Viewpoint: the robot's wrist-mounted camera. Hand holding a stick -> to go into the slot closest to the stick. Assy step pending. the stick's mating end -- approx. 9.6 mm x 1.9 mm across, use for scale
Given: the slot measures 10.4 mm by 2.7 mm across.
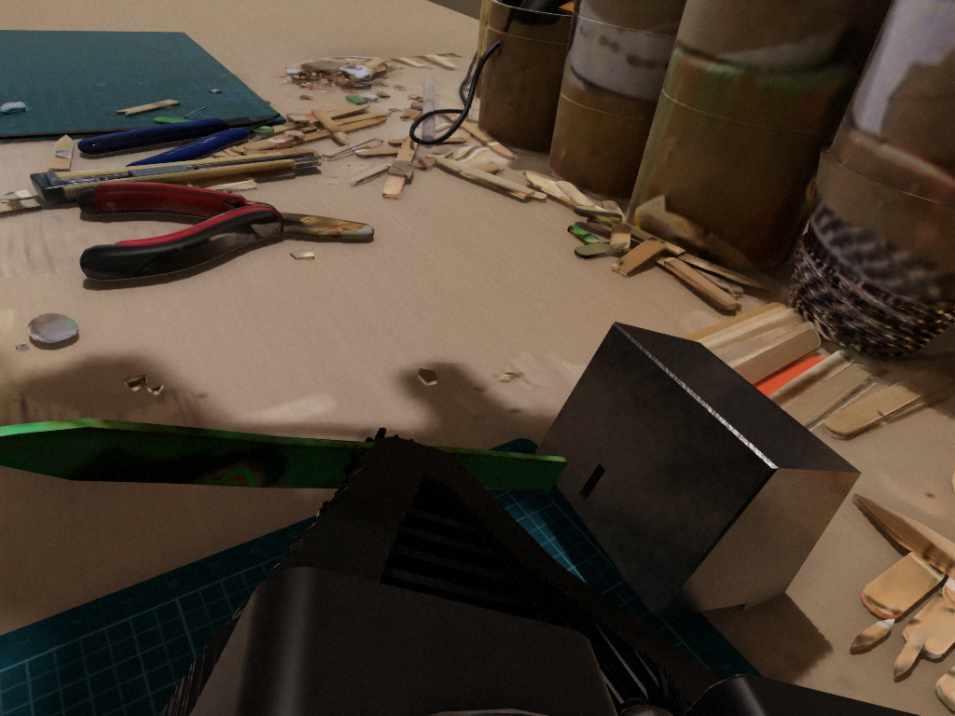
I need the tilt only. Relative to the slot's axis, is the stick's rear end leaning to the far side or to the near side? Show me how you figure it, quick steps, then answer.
If it were straight, the stick would be seen about 46° from end-on
It's seen about 41° from end-on
Its rear end leans 46 - 41 = 5° to the near side, so its leading end points to the far side
So: near side

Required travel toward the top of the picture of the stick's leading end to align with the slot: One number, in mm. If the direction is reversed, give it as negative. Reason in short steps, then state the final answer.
Leading end at (557, 474), slot at (592, 482)
Gap along the axis ≈ 16.5 mm
Pushed straight in, it lands at (605, 476)
Its miss has a component of 6.3 px toward the top of the picture
Scale that way ≈ 4.03 px/mm
Offset = 6.3 / 4.03 = 1.6 mm
So: -1.6

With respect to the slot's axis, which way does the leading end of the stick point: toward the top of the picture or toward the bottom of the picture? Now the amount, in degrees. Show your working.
Leading end at (557, 474)
50 mm back along its center line: (378, 465)
If it were straight, that would be at (366, 468)
The difference has a component of 3.3 px toward the top of the picture
At about 5.44 px/mm, that's 3.3 / 5.44 = 0.6 mm
Its rear end leans asin(0.6 / 50) = 1° that way, so its leading end points toward the bottom of the picture
So: 1° down

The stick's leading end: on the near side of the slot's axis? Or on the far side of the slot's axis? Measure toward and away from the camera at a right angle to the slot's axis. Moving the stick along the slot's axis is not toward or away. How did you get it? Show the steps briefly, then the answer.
Leading end at (557, 474), slot at (592, 482)
Gap along the axis ≈ 16.5 mm
Pushed straight in, it lands at (605, 476)
Its miss has a component of 13.0 px to the near side
Scale that way ≈ 2.99 px/mm
Offset = 13.0 / 2.99 = 4.3 mm
So: near side
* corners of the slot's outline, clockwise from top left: (599, 463), (605, 470), (585, 500), (579, 493)
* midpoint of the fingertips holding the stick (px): (402, 468)
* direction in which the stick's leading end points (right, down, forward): [0.74, 0.15, 0.65]
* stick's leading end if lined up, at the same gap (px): (544, 481)
